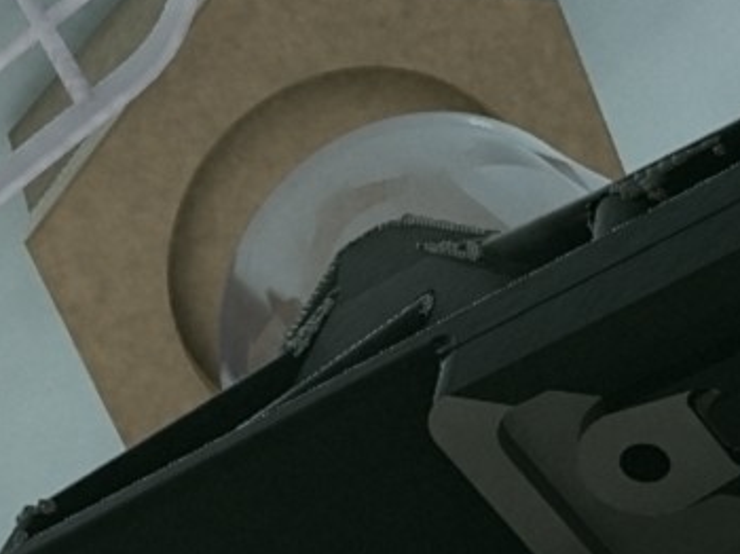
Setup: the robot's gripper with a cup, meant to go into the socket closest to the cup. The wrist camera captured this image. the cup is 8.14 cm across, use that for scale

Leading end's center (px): x=429, y=321
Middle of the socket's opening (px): x=369, y=262
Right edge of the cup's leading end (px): x=622, y=303
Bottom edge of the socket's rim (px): x=370, y=454
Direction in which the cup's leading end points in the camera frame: [-0.30, -0.07, 0.95]
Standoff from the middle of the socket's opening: 33.8 mm
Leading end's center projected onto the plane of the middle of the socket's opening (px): x=389, y=277
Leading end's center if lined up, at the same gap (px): x=407, y=305
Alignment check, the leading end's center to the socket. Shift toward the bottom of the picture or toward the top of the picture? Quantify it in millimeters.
3.5 mm up
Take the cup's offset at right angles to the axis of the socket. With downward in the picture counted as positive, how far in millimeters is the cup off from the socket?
+3.5 mm
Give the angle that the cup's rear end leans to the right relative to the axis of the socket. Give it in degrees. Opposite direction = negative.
1
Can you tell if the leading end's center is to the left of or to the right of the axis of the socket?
Right
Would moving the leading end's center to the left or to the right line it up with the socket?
Left
